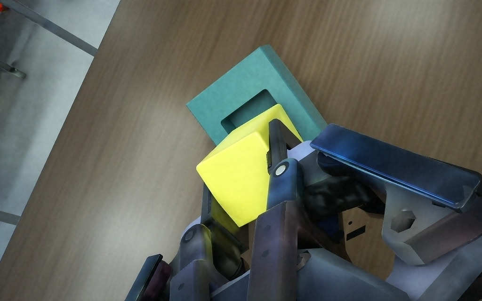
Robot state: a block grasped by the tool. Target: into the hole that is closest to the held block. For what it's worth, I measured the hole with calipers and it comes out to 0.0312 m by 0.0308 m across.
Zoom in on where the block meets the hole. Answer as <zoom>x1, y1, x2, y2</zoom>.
<zoom>150, 30, 350, 230</zoom>
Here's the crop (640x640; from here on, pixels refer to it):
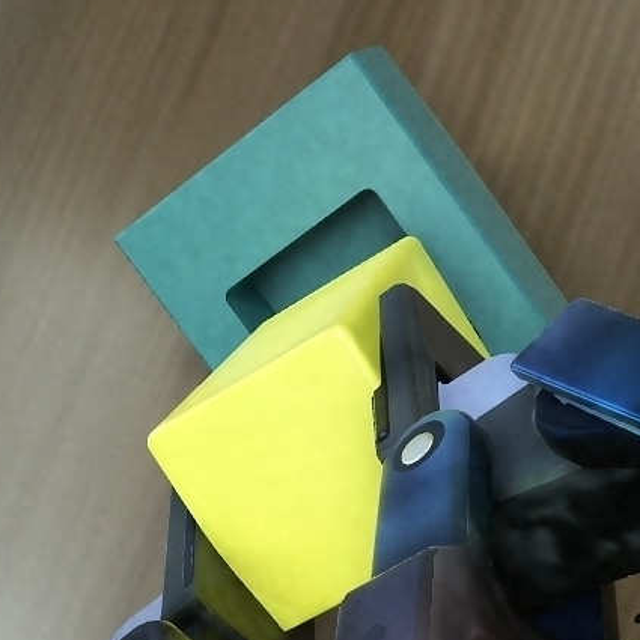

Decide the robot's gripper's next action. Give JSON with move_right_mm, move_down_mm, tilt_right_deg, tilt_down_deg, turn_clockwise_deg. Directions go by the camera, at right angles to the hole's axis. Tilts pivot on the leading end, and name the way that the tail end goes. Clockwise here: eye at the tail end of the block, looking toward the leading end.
{"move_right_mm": -6.8, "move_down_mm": -4.4, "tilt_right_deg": 0, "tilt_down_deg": -1, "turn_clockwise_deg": -5}

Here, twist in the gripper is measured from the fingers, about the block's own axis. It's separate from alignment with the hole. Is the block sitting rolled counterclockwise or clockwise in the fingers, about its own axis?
clockwise
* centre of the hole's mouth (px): (351, 319)
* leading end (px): (384, 360)
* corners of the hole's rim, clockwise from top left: (220, 294), (370, 184), (486, 344), (334, 447)
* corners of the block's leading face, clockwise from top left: (257, 325), (414, 231), (515, 395), (356, 482)
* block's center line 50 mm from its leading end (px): (319, 464)
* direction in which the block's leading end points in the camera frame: [0.22, -0.27, 0.94]
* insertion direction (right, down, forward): [0.23, -0.26, 0.94]
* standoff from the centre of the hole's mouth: 8 mm
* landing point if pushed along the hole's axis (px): (393, 348)
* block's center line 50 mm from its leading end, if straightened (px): (317, 457)
